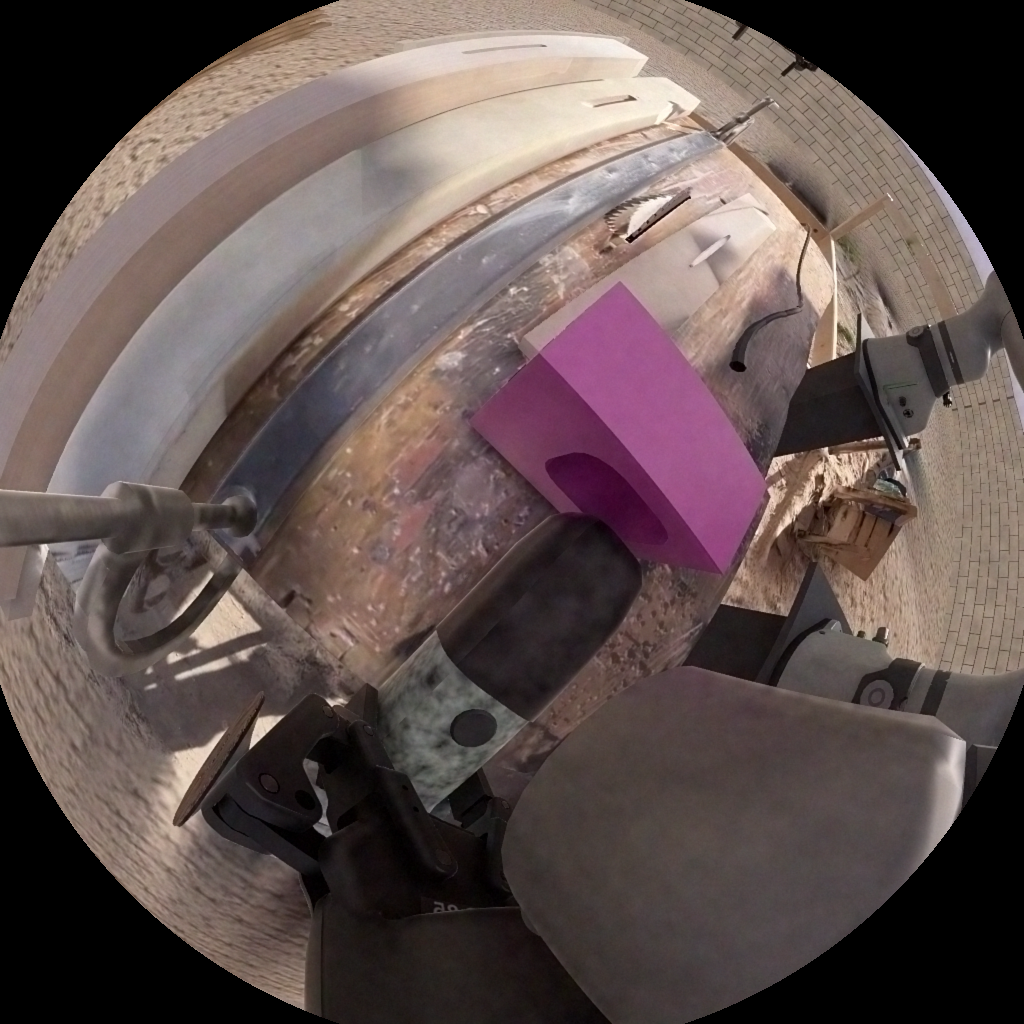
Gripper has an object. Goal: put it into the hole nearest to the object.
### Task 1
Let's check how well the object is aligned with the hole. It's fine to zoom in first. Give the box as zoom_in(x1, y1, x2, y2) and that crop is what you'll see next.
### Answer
zoom_in(340, 330, 820, 810)
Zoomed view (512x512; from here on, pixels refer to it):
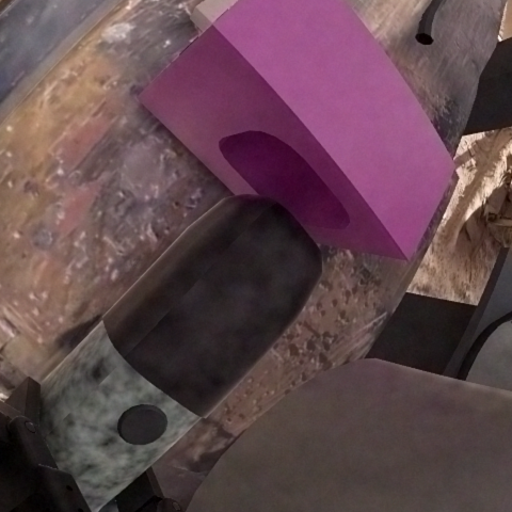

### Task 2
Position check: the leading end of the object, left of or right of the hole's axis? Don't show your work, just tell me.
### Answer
right

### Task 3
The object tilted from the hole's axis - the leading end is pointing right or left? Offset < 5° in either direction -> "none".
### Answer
none

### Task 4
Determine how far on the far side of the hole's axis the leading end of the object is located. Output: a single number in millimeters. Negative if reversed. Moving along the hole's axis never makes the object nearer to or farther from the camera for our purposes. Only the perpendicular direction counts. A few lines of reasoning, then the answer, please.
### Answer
Leading end at [280, 226], hole at [281, 183]
Gap along the axis ≈ 12.8 mm
Pushed straight in, it lands at [295, 205]
Its miss has a component of 9.0 px farther from the camera
Scale that way ≈ 0.78 px/mm
Offset = 9.0 / 0.78 = 11.5 mm
Answer: 11.5

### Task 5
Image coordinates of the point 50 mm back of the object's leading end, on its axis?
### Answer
[208, 307]

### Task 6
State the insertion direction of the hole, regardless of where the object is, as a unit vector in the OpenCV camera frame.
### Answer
[0.63, -0.75, 0.20]

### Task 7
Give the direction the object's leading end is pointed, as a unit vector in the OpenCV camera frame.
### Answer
[0.68, -0.71, 0.20]

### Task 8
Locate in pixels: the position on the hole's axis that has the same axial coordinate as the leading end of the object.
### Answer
[264, 204]
